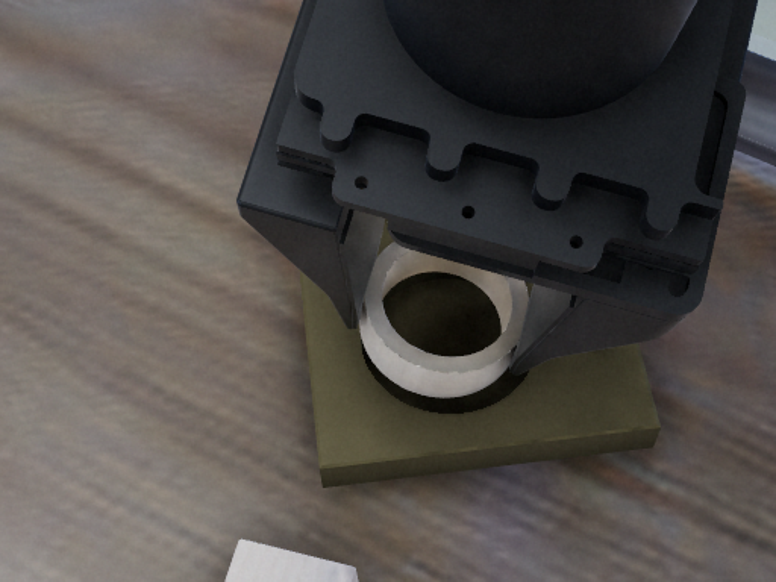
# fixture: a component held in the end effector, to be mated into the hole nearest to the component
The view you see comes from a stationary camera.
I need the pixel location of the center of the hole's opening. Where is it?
[448, 334]

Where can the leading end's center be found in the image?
[439, 325]

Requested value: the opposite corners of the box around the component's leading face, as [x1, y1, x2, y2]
[359, 257, 518, 398]

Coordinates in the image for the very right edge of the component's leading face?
[518, 333]

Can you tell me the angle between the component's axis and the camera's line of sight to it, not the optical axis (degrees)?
29

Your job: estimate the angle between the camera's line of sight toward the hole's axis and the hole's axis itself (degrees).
30

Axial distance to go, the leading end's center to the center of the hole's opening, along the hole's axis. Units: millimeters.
4 mm

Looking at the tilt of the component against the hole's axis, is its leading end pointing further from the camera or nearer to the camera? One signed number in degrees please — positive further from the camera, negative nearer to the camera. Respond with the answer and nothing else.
2

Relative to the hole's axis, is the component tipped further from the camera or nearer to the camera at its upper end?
Nearer

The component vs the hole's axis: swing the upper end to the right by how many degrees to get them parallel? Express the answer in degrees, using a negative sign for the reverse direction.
-7

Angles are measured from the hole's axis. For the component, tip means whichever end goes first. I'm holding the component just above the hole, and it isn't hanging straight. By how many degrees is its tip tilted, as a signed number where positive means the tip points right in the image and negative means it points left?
-7°
